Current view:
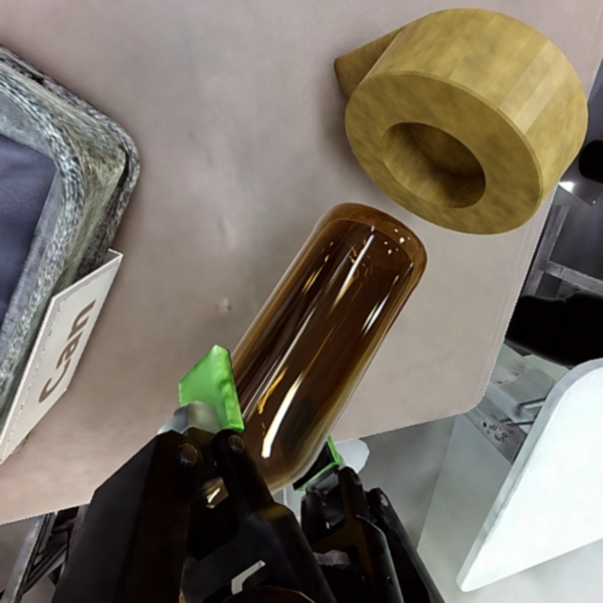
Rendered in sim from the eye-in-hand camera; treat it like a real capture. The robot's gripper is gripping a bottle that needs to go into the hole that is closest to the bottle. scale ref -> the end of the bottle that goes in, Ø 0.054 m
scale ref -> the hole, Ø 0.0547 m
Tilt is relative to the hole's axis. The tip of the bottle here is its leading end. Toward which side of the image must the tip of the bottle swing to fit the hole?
Right
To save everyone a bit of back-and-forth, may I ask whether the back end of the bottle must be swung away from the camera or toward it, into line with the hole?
Away
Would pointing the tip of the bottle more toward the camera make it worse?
No
